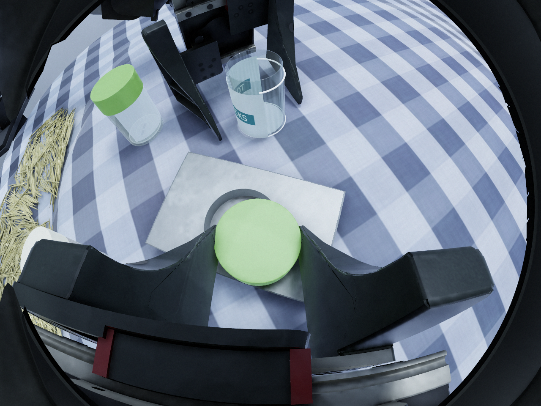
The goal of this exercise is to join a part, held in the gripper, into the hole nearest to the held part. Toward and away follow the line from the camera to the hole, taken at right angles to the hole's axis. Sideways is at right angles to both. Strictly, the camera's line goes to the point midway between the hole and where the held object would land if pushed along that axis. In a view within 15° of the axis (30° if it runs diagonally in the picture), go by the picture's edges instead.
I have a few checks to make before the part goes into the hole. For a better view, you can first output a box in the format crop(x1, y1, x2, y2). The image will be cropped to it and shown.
crop(170, 140, 390, 360)
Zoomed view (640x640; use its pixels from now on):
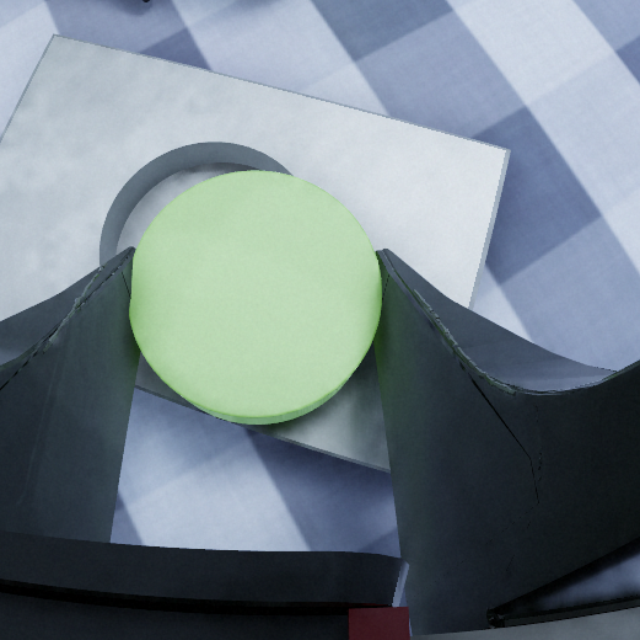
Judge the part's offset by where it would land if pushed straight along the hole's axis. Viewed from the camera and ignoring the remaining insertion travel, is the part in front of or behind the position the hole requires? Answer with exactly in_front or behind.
in_front
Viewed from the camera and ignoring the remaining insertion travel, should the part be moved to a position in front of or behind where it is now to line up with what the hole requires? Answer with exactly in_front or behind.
behind
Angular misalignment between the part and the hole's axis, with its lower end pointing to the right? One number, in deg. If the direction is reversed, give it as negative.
-5
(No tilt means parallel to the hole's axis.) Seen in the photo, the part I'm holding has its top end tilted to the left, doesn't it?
No
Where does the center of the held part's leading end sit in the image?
[257, 312]
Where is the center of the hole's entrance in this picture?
[206, 244]
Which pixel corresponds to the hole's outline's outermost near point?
[264, 339]
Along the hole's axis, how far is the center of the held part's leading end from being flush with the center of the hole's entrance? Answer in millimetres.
5.6 mm
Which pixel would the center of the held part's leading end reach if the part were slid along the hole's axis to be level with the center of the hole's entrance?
[260, 317]
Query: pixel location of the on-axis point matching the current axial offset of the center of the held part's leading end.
[201, 237]
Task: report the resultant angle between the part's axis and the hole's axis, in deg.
5
